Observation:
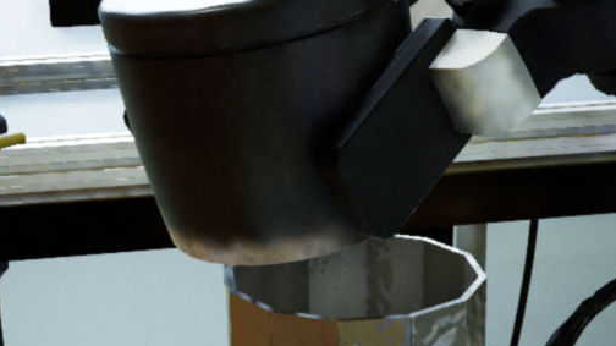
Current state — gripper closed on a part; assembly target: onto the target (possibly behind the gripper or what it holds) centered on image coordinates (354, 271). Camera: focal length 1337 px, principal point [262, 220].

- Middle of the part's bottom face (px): [295, 213]
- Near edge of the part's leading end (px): [295, 265]
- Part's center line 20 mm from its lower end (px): [277, 120]
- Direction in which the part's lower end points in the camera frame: [0.19, 0.91, 0.37]
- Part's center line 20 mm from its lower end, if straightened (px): [294, 117]
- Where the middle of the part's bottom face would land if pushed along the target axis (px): [296, 244]
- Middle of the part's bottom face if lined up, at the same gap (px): [354, 238]
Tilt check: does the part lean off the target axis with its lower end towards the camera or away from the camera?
Away
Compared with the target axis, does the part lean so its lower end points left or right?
Right
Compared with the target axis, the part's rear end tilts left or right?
Left
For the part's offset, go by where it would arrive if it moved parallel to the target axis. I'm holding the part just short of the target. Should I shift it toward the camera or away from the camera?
I should shift it toward the camera.
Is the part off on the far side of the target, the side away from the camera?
Yes
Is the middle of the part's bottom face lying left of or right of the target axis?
Left
